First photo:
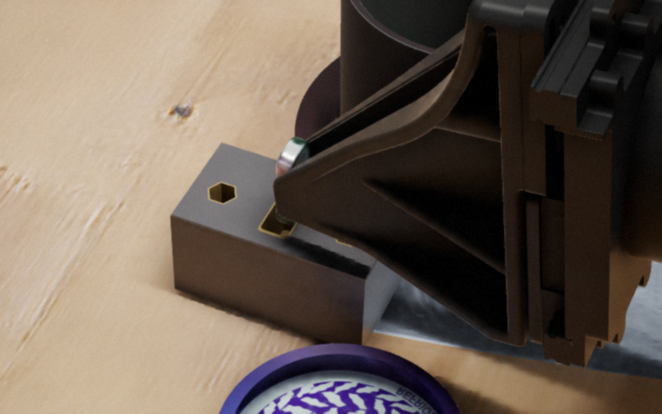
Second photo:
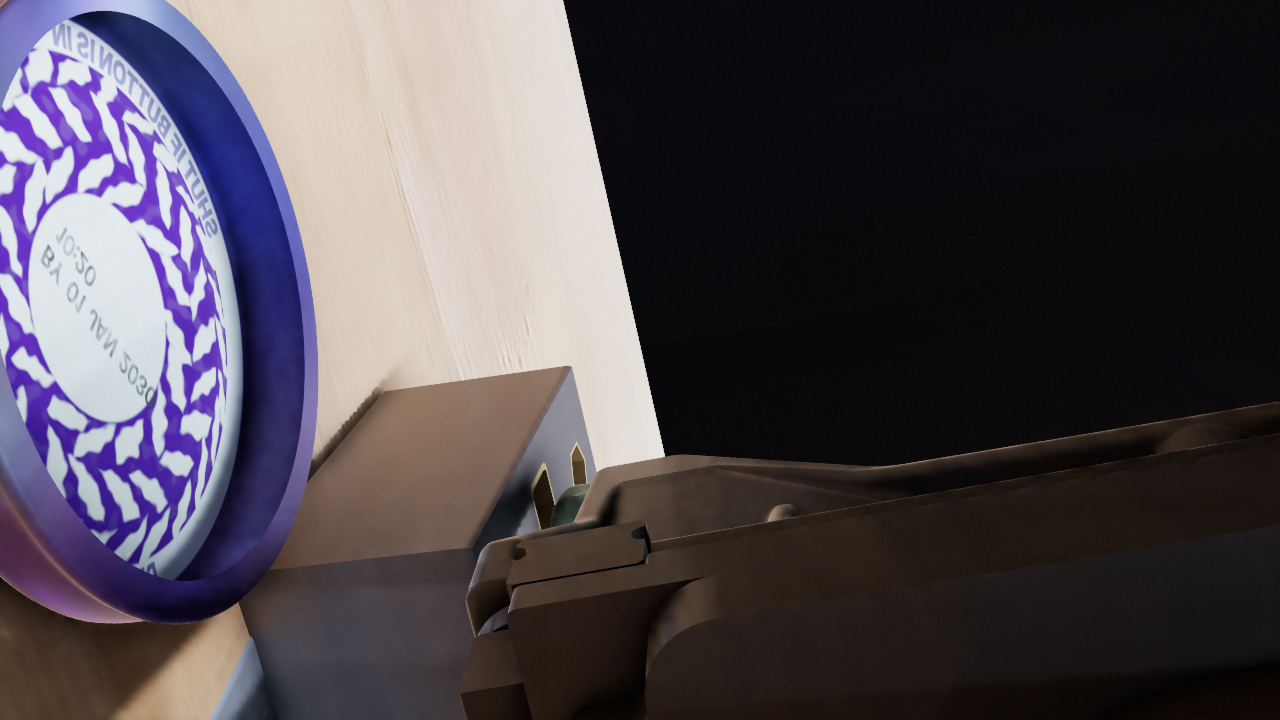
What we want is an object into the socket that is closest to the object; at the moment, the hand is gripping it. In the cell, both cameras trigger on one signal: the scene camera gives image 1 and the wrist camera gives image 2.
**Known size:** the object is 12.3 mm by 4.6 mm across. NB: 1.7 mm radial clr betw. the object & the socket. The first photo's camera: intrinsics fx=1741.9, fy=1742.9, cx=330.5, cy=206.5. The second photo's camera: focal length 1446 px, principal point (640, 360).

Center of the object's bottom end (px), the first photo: (293, 214)
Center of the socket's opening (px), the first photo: (285, 213)
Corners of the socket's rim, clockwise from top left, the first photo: (283, 190), (310, 199), (286, 237), (259, 228)
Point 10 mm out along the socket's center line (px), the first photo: (285, 187)
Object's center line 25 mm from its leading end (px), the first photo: (293, 148)
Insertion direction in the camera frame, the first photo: [-0.02, 0.70, 0.72]
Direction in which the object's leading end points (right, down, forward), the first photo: [-0.01, 0.69, 0.72]
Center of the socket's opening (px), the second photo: (551, 531)
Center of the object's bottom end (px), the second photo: (557, 535)
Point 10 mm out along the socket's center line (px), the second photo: (623, 523)
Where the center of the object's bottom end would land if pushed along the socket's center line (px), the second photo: (546, 536)
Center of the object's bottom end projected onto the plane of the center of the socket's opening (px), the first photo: (293, 218)
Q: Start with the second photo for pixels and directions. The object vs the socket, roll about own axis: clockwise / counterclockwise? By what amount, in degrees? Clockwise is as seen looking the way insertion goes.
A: Clockwise, 2°
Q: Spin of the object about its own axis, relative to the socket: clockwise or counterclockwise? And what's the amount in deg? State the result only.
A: Clockwise, 2°
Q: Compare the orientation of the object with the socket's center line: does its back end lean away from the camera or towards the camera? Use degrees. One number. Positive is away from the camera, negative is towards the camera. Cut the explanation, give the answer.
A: 0
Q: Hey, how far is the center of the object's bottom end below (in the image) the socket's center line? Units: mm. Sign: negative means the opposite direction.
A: 0.6
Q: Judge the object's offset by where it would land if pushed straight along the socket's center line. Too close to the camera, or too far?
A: Too close.
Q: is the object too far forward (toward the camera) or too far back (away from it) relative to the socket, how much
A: too far forward, 2.8 mm
